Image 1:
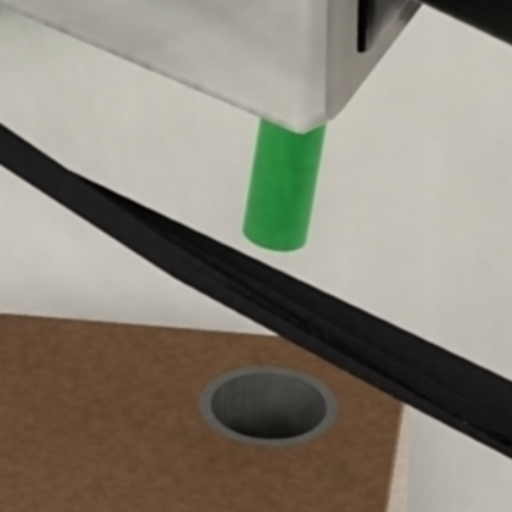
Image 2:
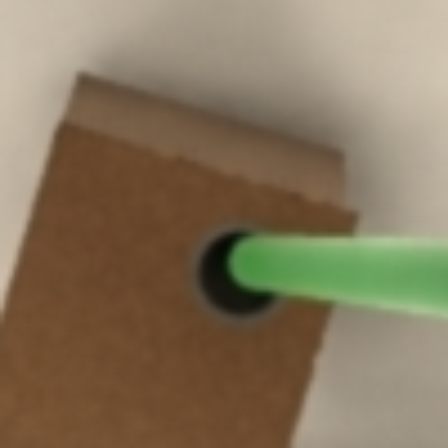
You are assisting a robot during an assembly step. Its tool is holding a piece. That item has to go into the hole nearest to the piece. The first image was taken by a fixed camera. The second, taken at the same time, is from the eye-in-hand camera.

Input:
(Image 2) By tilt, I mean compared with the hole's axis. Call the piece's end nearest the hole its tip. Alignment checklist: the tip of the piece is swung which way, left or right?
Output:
left
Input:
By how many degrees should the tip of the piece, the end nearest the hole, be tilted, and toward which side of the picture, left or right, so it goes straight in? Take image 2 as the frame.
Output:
8° to the right
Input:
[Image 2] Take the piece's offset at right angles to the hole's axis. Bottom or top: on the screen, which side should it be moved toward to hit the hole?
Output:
bottom
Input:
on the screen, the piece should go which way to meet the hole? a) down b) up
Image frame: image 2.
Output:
a
